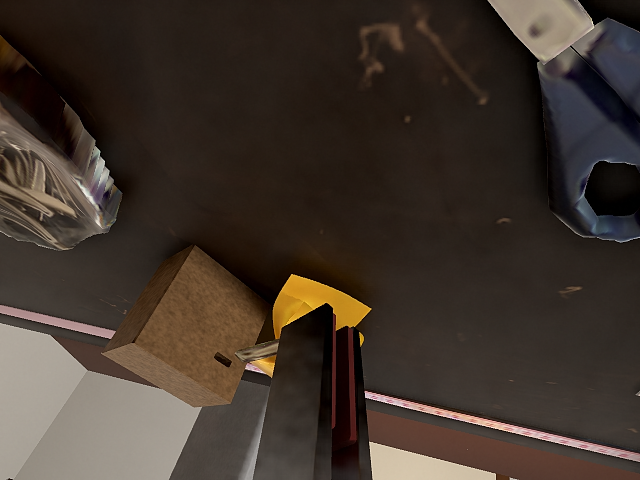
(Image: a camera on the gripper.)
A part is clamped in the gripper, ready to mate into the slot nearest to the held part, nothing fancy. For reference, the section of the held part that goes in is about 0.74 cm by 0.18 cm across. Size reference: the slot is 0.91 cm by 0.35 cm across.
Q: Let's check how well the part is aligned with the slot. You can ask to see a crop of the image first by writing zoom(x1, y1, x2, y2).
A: zoom(190, 290, 290, 390)
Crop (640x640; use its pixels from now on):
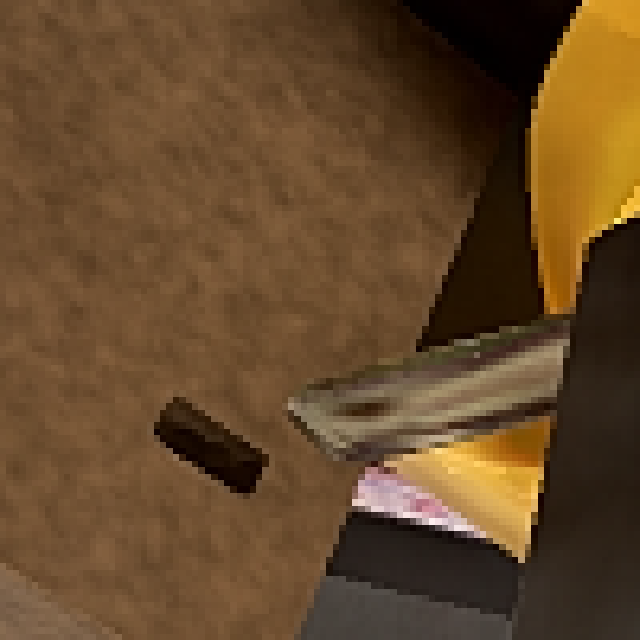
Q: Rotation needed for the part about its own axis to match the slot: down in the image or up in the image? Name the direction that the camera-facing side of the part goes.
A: Down
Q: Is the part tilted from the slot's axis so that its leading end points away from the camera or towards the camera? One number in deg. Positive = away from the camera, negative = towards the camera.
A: -1.2
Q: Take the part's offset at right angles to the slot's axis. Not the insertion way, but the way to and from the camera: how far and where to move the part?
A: 2 mm closer to the camera
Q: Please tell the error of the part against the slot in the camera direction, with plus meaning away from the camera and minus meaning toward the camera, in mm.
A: +2 mm
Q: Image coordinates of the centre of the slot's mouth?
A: (210, 447)
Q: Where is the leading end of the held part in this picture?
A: (307, 430)
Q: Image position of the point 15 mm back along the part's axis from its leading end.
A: (447, 397)
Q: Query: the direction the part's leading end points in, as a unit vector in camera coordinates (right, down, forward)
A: [-0.72, 0.31, 0.61]
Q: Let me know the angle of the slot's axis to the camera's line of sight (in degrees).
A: 34.1
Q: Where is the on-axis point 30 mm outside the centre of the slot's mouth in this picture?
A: (481, 387)
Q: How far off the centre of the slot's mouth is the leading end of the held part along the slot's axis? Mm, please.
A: 9 mm
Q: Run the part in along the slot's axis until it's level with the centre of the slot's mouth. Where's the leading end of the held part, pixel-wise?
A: (231, 447)
